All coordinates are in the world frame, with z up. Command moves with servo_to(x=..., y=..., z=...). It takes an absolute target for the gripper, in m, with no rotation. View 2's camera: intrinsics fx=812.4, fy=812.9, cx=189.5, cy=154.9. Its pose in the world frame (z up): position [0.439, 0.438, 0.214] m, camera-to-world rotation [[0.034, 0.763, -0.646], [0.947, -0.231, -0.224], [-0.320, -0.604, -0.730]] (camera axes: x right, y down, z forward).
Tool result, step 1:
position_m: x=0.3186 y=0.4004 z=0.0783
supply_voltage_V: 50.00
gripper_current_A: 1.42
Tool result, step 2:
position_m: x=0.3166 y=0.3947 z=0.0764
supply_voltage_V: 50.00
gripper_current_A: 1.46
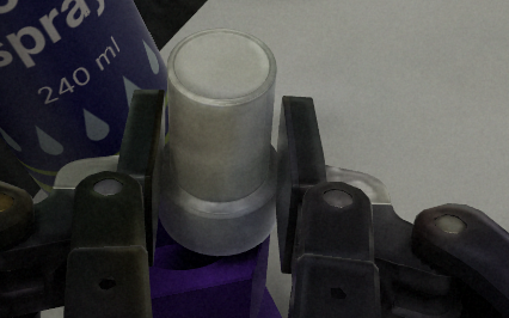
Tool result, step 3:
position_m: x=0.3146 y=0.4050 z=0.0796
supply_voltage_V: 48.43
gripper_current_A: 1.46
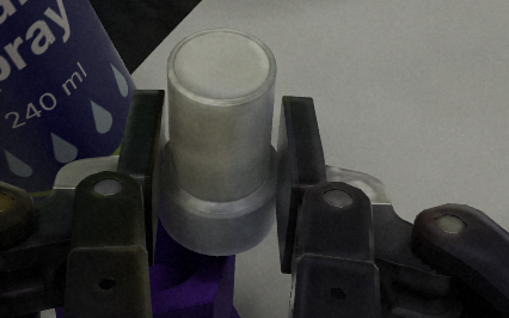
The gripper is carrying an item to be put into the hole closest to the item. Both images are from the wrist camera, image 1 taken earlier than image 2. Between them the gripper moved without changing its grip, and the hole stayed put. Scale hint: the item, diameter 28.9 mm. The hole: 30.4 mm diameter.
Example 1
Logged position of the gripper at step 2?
x=0.3166 y=0.3947 z=0.0764
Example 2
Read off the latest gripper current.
1.46 A
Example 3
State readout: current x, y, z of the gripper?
x=0.3146 y=0.4050 z=0.0796
